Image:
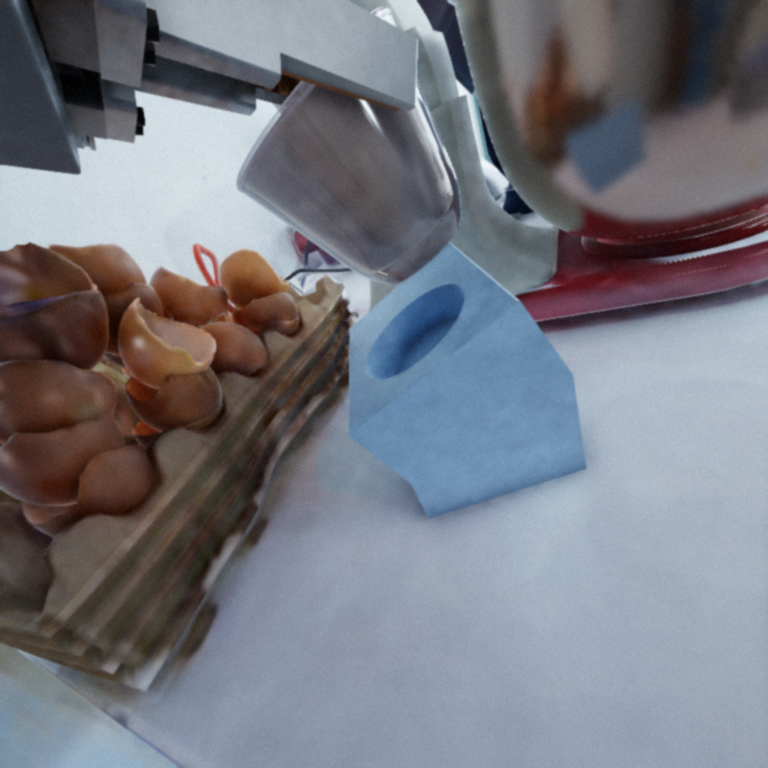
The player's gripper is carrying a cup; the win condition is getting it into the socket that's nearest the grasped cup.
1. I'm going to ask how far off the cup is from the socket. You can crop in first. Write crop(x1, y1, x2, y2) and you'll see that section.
crop(240, 40, 620, 420)
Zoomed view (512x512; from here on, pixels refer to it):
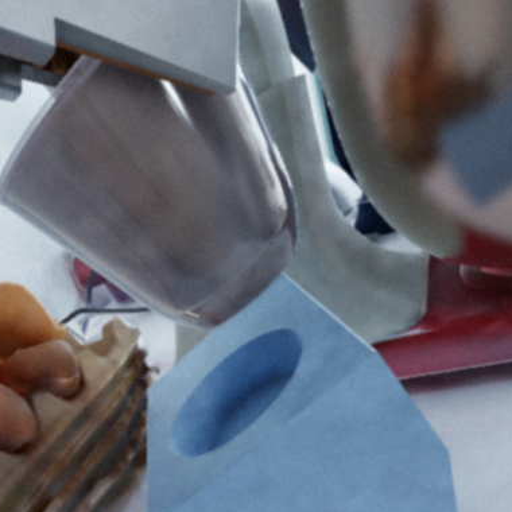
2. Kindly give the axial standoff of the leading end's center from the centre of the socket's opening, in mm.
22
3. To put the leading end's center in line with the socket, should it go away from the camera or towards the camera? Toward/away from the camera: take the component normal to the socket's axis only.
towards
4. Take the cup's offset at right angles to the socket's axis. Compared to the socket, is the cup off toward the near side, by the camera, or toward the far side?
Toward the far side, 2 mm.
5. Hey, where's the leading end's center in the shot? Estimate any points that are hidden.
[245, 283]
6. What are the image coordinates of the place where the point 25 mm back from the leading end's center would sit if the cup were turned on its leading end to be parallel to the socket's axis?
[189, 216]
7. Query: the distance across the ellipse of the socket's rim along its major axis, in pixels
172
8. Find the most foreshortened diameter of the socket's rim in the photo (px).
66
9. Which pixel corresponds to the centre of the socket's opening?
[231, 391]
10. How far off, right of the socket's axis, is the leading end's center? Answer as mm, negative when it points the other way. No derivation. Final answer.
+25
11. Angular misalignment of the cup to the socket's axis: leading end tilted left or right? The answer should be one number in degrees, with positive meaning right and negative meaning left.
0
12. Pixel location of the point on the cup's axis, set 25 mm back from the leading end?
[190, 215]
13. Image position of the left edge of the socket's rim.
[170, 445]
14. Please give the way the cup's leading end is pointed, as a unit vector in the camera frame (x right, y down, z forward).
[0.66, 0.62, 0.43]
